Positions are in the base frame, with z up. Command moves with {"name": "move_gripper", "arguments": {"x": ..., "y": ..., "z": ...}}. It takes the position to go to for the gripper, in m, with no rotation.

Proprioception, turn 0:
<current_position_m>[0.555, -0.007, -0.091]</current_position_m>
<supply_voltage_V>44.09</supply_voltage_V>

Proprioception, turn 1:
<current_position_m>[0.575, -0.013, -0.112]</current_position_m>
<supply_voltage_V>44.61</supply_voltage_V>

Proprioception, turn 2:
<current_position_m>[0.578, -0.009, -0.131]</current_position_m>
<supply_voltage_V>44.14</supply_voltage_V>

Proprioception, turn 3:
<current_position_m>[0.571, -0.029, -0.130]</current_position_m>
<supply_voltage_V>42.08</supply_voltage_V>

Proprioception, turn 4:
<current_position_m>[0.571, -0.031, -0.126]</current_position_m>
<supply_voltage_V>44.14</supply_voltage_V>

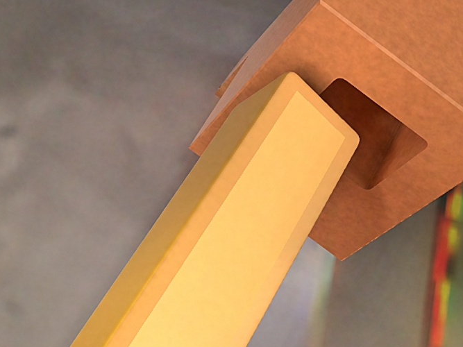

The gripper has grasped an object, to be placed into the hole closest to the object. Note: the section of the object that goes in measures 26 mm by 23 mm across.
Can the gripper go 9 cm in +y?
{"name": "move_gripper", "arguments": {"x": 0.571, "y": 0.059, "z": -0.126}}

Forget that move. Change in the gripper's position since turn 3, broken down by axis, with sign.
[0.000, -0.002, 0.004]
